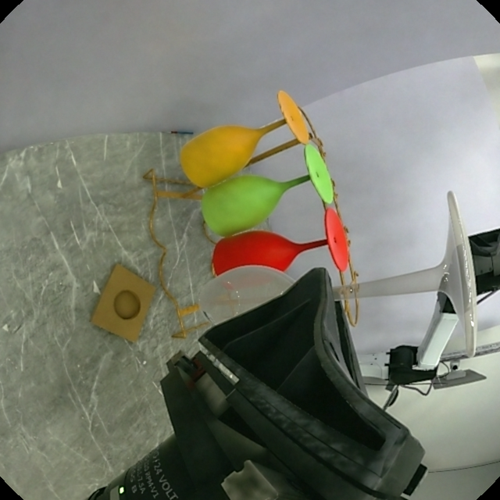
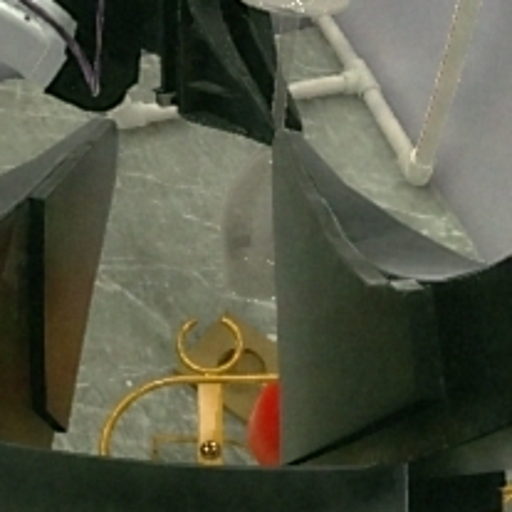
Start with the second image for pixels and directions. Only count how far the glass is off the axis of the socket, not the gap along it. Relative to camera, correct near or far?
Far
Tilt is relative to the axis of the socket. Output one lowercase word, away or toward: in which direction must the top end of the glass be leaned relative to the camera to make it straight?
toward
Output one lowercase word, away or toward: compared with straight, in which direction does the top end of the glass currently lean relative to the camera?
away
